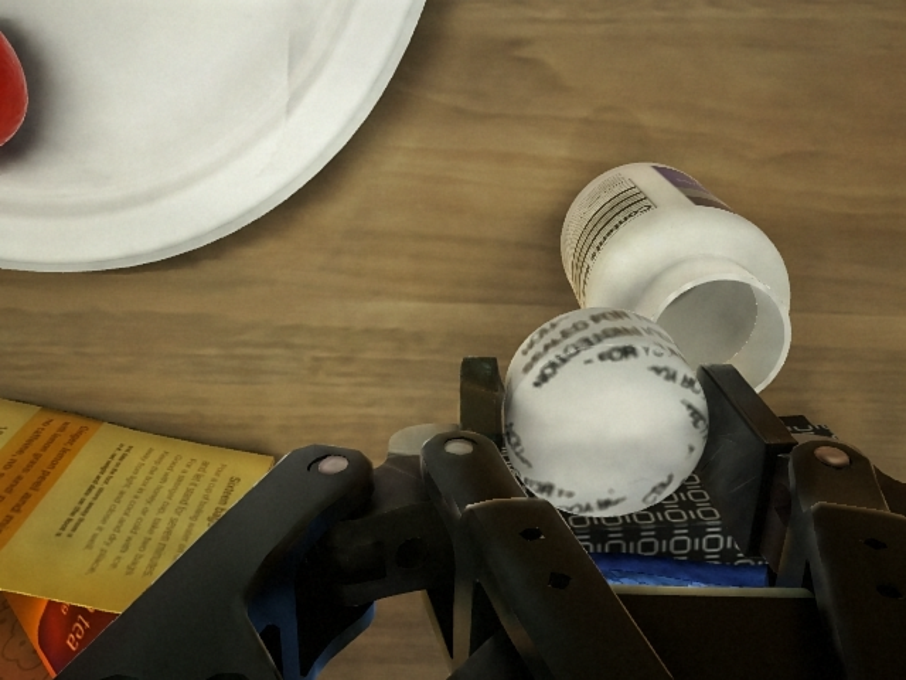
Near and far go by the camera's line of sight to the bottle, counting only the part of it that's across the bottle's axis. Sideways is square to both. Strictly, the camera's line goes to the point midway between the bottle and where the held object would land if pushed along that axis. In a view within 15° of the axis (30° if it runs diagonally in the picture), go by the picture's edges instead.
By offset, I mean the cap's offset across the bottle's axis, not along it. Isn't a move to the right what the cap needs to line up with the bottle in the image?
Yes

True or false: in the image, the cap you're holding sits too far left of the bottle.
True

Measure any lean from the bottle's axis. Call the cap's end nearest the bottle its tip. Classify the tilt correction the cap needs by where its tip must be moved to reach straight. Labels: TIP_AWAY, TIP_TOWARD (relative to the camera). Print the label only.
TIP_AWAY

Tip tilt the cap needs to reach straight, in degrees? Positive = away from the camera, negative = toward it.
+3°

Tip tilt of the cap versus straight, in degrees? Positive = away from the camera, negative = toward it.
-3°
